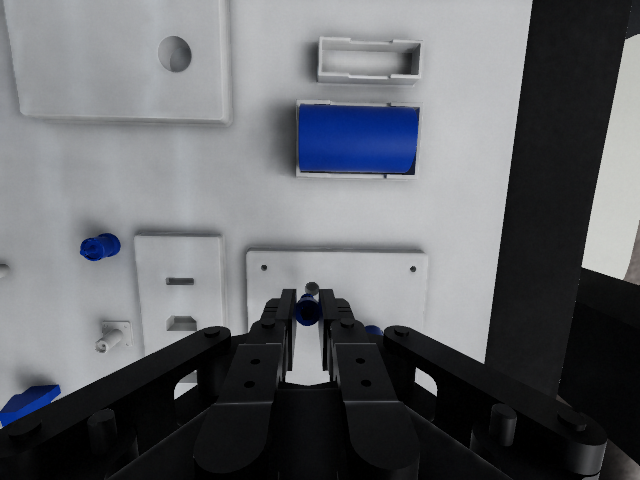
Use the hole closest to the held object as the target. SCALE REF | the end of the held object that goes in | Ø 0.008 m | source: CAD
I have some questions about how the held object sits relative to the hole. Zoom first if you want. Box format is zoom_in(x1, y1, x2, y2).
zoom_in(250, 250, 350, 350)
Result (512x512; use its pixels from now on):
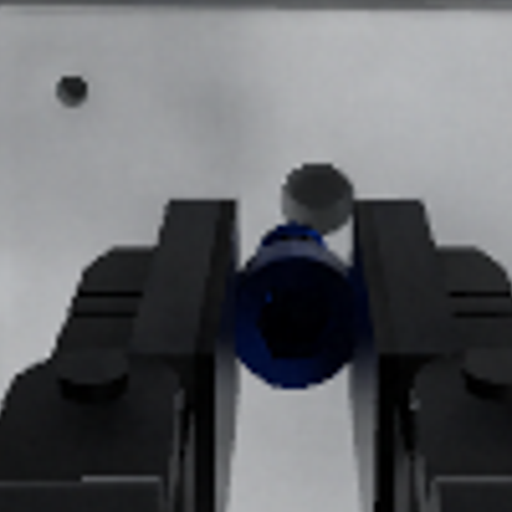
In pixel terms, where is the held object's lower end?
(292, 258)
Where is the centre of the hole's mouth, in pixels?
(316, 200)
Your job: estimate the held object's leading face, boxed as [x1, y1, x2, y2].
[255, 221, 329, 294]
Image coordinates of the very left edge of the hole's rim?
(279, 200)
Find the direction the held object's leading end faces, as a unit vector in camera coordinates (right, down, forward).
[-0.05, -0.02, 1.00]
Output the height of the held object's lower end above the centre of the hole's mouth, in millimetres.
14
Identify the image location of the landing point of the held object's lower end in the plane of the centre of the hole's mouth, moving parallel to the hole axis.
(293, 214)
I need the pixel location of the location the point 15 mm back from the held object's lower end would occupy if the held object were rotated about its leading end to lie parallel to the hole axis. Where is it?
(290, 314)
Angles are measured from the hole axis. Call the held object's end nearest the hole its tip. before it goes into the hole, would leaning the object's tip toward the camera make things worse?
no
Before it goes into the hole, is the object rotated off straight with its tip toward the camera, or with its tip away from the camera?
It's rotated with its tip away from the camera.
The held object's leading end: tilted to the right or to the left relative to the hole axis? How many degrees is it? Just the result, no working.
1.3 deg left
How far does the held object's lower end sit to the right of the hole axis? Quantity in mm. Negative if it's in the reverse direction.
-3
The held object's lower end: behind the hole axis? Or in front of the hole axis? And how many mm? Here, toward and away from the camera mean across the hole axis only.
2 mm behind
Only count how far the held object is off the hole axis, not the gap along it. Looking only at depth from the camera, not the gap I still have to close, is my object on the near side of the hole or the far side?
It's on the far side.
